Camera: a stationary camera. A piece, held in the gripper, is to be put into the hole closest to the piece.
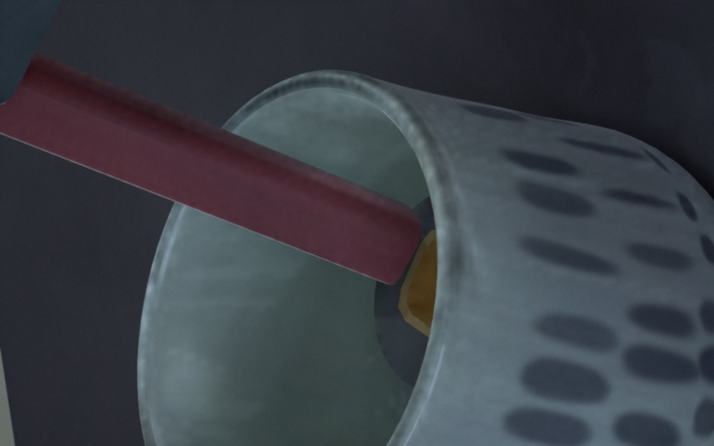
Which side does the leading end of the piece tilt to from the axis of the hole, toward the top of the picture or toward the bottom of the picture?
down
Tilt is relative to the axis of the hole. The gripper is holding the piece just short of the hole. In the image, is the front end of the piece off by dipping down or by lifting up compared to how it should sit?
down
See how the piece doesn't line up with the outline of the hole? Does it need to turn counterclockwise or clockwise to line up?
counterclockwise
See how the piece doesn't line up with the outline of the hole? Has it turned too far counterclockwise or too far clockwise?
clockwise
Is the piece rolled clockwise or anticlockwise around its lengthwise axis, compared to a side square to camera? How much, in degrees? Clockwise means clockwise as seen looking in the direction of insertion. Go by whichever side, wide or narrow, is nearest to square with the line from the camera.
clockwise, 15°
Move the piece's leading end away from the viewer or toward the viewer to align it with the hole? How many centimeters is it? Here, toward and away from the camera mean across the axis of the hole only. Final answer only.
away, 0.4 cm
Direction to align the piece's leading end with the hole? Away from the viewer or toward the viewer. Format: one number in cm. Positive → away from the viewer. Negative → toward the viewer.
0.4
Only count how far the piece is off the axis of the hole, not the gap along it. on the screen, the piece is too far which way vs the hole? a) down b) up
b
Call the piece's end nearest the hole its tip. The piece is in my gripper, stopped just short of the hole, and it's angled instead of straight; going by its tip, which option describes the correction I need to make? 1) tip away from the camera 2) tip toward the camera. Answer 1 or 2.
1
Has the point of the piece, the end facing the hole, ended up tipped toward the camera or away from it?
Toward the camera
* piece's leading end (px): (397, 244)
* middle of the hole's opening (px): (442, 287)
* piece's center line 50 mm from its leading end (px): (176, 155)
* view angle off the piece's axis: 65°
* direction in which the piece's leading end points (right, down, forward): [0.85, 0.34, 0.40]
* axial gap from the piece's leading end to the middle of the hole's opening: 1.8 cm
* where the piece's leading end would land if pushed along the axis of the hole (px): (463, 262)
